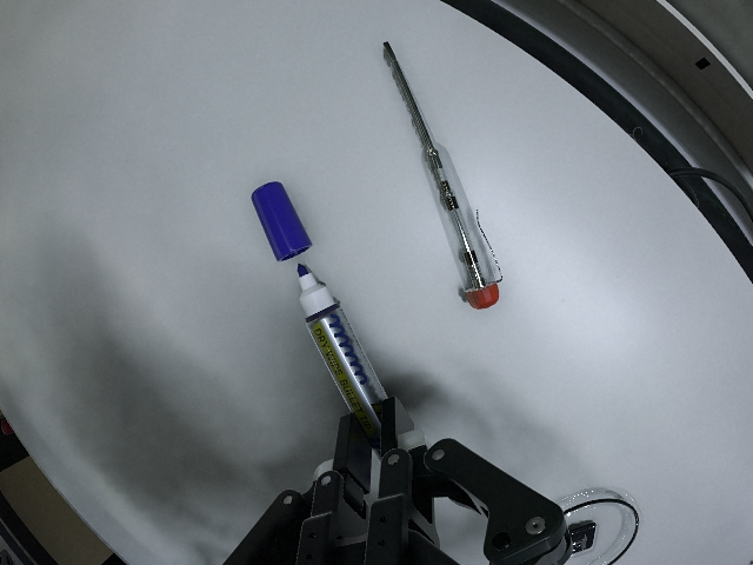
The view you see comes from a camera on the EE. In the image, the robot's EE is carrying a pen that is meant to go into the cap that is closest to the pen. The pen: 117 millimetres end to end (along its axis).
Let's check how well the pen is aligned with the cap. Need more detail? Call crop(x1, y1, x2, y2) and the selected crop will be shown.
crop(240, 200, 360, 320)
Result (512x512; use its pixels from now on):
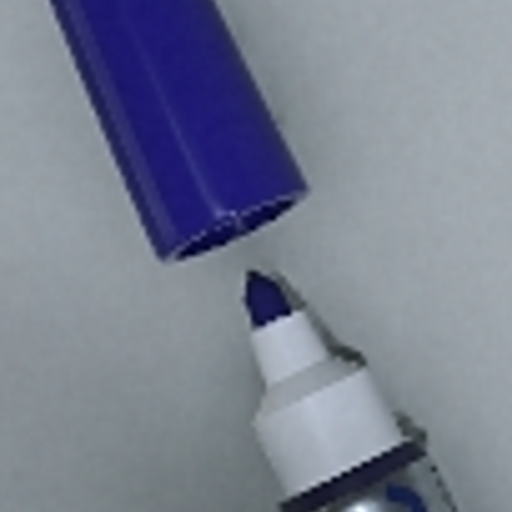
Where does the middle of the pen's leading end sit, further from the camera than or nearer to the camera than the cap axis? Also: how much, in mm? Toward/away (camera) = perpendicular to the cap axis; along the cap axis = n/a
Unclear from this view: somewhere between 10.0 mm nearer and 8.0 mm further. I'd look again from closer, or from another side.
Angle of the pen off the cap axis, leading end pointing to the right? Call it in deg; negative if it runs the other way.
0
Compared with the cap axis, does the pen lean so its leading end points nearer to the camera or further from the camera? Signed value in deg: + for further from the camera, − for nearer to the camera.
0
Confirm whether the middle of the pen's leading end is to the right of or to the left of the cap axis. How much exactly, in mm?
0.5 mm left
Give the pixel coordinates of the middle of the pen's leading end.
(249, 267)
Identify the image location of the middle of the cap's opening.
(236, 228)
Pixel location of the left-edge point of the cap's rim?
(174, 258)
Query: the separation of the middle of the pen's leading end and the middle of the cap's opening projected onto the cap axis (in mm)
4.8
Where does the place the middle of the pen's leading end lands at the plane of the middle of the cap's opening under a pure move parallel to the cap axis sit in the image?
(231, 229)
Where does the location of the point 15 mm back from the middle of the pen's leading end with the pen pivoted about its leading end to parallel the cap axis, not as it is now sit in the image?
(307, 387)
